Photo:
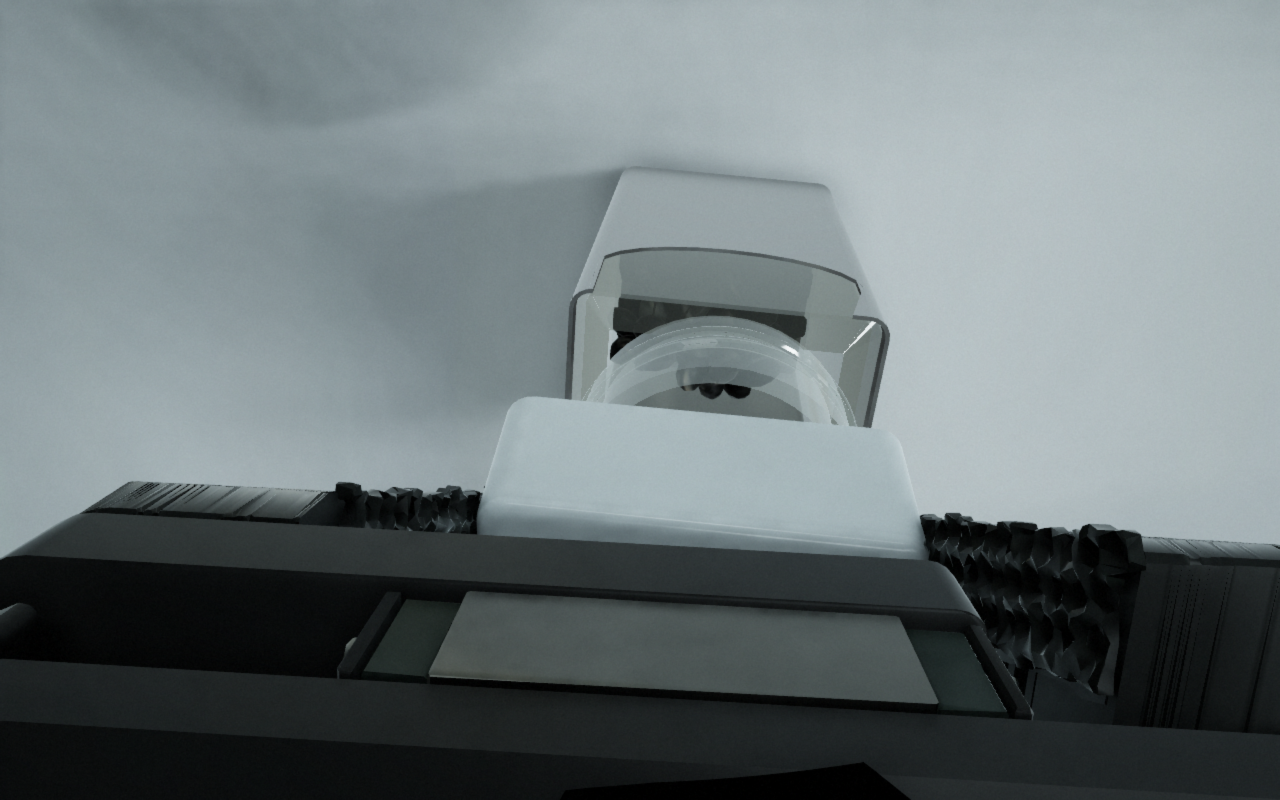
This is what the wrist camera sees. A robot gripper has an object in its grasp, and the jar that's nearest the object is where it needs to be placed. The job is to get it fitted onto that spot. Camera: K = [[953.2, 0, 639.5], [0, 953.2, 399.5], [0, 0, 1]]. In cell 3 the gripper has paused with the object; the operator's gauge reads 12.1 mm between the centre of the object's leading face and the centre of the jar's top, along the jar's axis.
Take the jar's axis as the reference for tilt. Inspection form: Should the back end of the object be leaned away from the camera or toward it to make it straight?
The back end should be leaned 9° toward the camera.
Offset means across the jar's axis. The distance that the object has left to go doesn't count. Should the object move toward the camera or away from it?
toward
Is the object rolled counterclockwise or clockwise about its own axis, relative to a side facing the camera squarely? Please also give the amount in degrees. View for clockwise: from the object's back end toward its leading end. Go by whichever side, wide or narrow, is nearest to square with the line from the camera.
4 deg clockwise
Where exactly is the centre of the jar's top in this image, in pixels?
(712, 501)
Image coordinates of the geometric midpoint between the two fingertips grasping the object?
(689, 550)
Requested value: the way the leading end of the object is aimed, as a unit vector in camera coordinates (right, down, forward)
[0.06, -0.58, 0.81]
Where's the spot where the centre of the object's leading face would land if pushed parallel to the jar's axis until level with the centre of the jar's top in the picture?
(689, 515)
